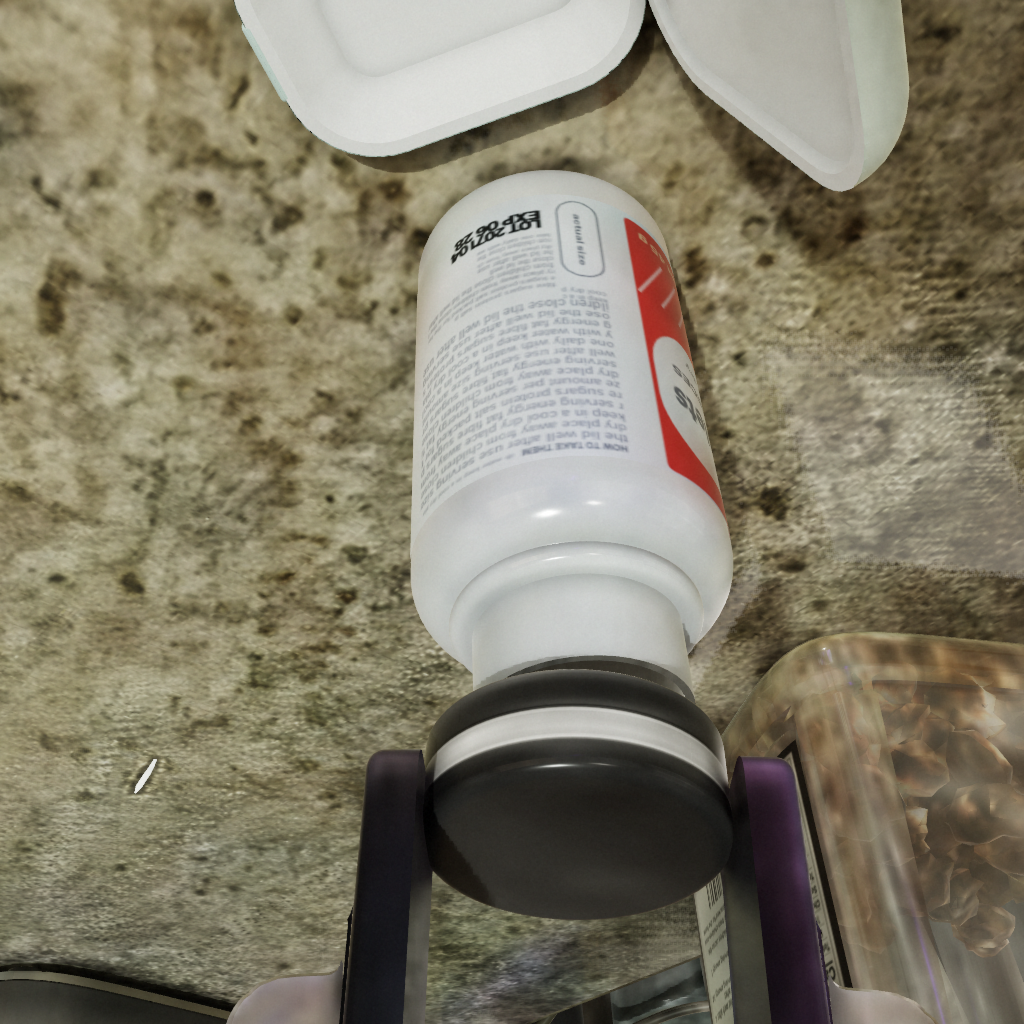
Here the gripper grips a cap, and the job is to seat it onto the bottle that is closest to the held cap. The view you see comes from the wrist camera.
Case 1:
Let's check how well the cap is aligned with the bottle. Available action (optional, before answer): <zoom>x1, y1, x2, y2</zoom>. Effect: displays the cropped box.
<zoom>240, 484, 780, 1024</zoom>
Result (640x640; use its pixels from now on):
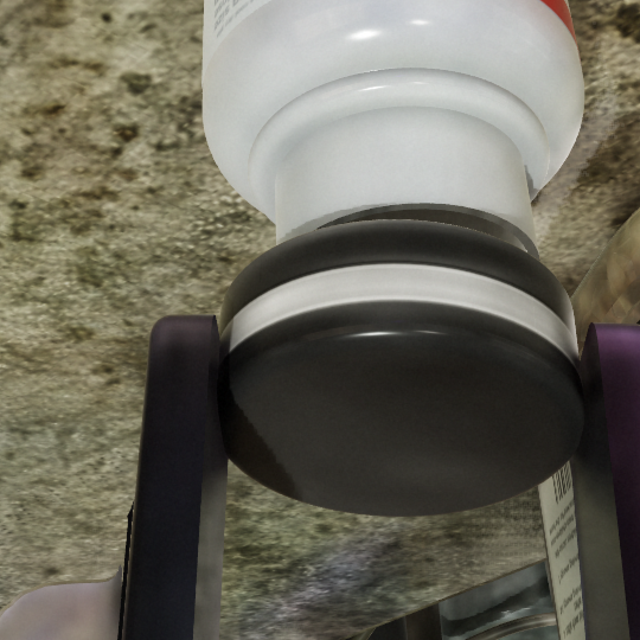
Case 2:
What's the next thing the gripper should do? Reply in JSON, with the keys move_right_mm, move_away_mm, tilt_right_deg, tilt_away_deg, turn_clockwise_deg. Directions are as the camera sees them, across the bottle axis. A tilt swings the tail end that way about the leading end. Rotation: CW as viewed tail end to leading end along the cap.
{"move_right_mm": 1.9, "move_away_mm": 4.1, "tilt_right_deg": 4, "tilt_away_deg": 4, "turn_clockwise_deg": 0}
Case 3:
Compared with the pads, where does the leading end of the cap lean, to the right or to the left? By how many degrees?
0°
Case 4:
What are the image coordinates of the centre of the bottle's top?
[407, 277]
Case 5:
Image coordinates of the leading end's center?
[395, 322]
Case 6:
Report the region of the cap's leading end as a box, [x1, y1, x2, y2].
[220, 216, 572, 410]
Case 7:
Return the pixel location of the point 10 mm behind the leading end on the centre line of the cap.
[396, 401]
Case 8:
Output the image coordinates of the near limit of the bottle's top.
[401, 203]
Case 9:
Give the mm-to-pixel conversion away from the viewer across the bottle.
4.3
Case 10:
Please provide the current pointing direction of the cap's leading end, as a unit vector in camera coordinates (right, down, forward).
[0.03, -0.71, 0.70]
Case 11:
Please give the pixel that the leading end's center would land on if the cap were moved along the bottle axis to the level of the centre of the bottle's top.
[390, 261]
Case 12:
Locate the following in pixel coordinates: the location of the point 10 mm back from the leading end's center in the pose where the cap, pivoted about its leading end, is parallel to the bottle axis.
[402, 404]
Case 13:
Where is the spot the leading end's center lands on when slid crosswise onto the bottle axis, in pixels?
[413, 338]
